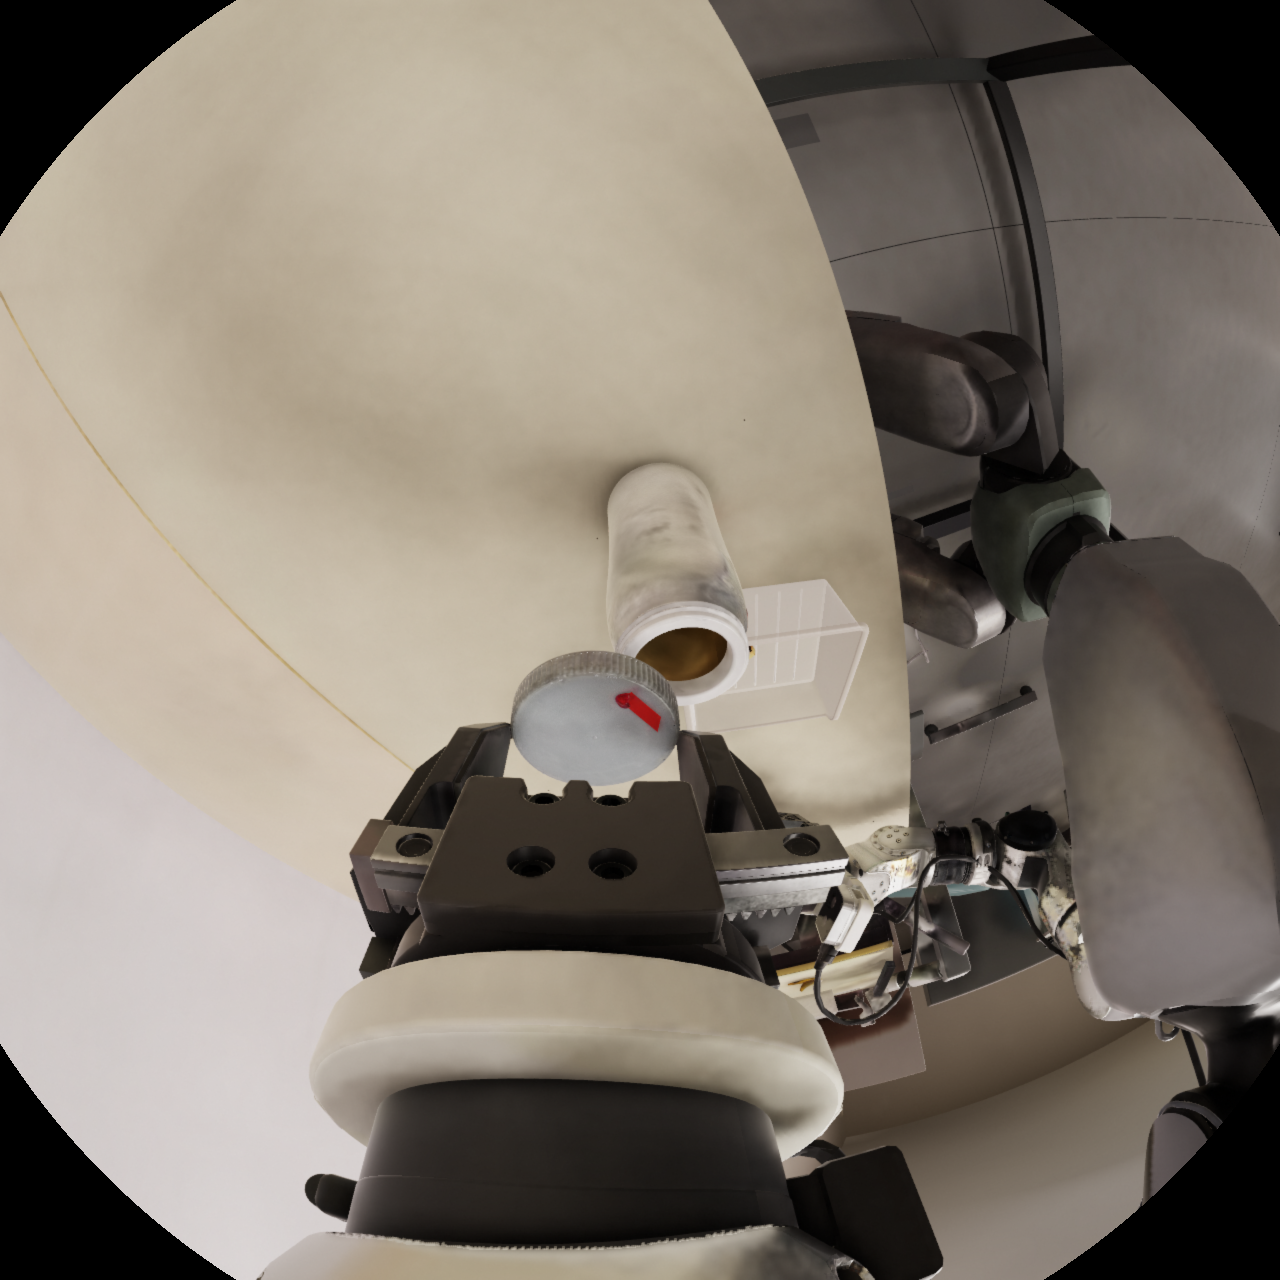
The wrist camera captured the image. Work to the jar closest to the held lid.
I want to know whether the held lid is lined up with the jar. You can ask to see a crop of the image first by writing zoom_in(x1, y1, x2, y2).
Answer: zoom_in(390, 410, 860, 880)
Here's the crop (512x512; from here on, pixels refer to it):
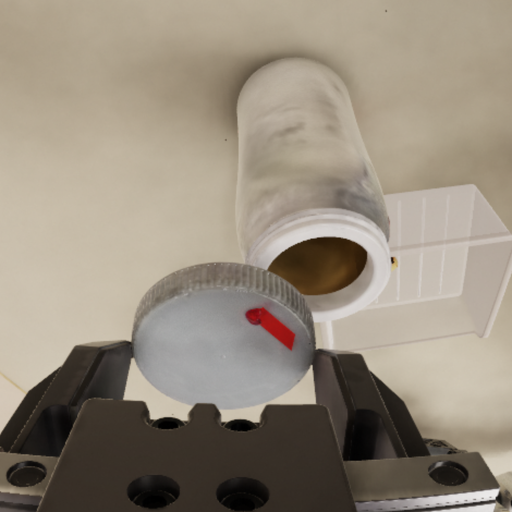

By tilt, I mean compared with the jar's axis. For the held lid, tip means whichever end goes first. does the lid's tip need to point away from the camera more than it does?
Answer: no

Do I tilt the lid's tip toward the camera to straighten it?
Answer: Yes.

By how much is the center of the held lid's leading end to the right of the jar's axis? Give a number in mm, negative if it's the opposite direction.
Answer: -29.2

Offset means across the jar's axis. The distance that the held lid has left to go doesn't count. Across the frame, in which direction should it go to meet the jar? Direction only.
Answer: right

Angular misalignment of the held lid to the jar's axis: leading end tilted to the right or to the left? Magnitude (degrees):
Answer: 1° left

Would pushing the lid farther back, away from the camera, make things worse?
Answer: No

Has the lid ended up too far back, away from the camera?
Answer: No
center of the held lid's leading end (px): (223, 332)
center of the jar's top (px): (319, 278)
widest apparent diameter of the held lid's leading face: 180 px
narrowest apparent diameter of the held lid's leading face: 127 px
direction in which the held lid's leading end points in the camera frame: [-0.05, -0.60, 0.80]
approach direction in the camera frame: [-0.05, -0.68, 0.73]
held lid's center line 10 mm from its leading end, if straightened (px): (223, 360)
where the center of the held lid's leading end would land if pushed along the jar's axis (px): (224, 280)
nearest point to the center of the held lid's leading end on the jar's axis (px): (327, 329)
